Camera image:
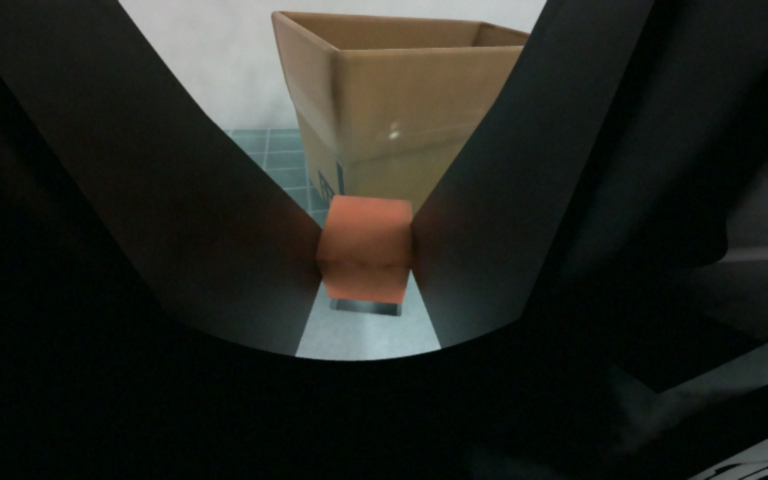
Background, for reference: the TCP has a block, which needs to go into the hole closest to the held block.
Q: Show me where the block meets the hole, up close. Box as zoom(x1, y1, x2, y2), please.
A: zoom(290, 210, 440, 360)
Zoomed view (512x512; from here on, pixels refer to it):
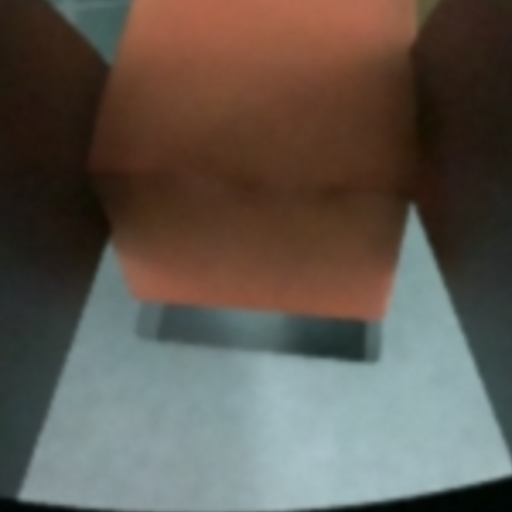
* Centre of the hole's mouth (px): (271, 243)
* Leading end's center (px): (271, 202)
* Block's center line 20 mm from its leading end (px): (268, 126)
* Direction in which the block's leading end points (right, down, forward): [-0.03, 0.60, 0.80]
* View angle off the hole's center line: 30°
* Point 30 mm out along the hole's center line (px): (278, 131)
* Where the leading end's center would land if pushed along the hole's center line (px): (269, 244)
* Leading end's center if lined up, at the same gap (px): (274, 201)
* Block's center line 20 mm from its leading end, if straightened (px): (277, 120)

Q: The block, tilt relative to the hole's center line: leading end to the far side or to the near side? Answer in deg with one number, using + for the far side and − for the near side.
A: 3

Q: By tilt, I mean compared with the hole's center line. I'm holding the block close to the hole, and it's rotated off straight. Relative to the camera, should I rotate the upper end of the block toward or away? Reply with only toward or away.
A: away

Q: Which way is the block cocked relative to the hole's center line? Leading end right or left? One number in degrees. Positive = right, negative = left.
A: 3

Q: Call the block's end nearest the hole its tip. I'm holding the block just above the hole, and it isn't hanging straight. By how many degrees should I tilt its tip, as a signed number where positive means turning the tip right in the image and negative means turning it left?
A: -3°

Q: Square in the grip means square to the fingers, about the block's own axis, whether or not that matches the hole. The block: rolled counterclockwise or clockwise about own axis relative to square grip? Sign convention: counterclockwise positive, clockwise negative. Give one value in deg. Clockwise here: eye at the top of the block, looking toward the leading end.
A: -8

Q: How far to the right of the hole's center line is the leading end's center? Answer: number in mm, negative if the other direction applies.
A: -0.3
